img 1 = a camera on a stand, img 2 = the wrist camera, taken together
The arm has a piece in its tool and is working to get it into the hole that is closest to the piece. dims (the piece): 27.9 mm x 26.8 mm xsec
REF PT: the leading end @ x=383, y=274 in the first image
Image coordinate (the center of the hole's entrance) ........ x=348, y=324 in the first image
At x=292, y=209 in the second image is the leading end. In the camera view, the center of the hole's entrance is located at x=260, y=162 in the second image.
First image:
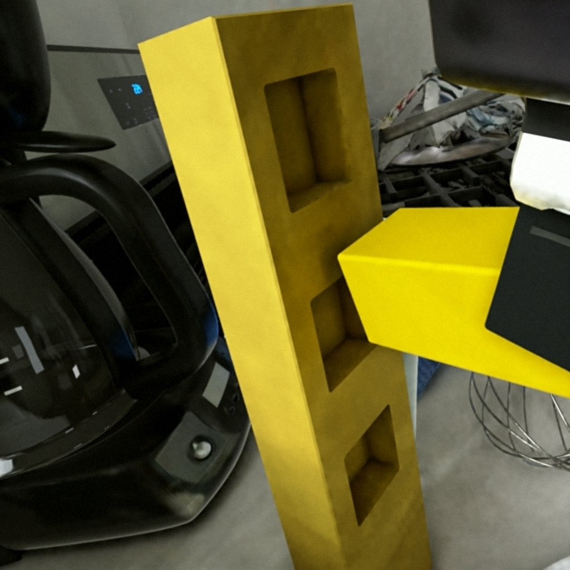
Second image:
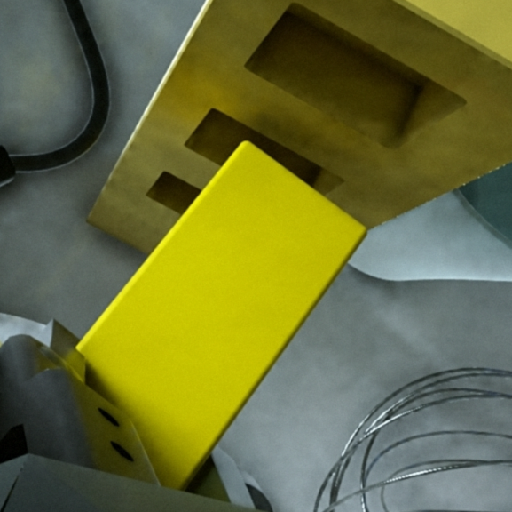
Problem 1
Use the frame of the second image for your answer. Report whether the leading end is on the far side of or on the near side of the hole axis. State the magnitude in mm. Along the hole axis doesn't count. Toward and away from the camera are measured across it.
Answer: 11.9 mm to the near side
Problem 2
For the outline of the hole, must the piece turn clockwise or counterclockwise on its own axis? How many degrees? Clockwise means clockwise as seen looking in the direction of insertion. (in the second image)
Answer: 8 degrees clockwise
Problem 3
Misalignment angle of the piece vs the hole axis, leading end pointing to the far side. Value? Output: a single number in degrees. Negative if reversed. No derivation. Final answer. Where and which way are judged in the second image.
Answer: +6
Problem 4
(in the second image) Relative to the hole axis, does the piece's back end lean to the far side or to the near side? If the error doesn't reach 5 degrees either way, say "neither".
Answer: near side
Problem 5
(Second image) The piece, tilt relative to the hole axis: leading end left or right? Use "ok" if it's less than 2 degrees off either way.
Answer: right
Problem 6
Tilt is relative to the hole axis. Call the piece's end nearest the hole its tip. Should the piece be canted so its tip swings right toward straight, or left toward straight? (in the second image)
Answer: Left
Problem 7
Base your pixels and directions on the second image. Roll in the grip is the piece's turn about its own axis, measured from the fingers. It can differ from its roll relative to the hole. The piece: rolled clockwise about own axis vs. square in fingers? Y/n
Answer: no
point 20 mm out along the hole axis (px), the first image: x=412, y=335
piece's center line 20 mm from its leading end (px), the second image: x=228, y=293
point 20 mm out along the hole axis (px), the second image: x=216, y=251
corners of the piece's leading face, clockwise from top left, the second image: x=245, y=136, x=371, y=229, x=333, y=274, x=222, y=192
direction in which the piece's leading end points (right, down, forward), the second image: [0.57, -0.73, 0.38]
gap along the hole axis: 9.5 mm
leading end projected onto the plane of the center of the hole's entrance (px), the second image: x=313, y=165
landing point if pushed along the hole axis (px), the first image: x=354, y=271
